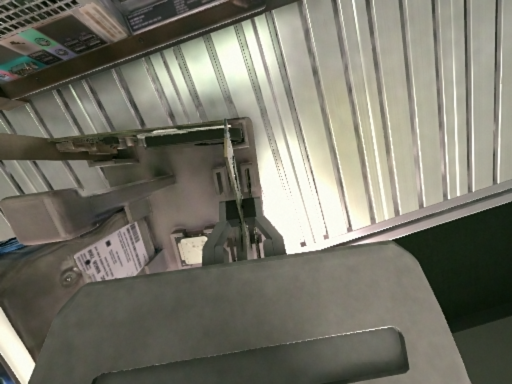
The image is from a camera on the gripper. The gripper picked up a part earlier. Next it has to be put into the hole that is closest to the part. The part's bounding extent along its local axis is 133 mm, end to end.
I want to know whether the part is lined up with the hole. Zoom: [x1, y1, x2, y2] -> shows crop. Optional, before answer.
[180, 160, 300, 280]
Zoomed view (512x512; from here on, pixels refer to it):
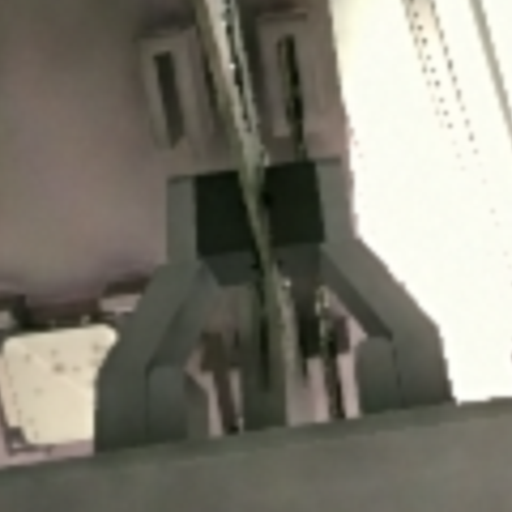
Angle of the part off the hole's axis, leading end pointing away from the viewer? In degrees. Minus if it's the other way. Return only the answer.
7
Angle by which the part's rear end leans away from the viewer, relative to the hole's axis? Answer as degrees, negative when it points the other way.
-7
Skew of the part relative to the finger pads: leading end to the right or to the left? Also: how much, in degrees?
0 degrees
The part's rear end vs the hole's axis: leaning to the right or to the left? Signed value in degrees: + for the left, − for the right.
0
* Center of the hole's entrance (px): [259, 334]
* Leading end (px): [288, 316]
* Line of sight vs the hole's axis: 27 degrees
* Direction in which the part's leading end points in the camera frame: [0.04, 0.57, 0.82]
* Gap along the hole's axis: 5.2 mm
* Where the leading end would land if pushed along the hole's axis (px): [290, 325]
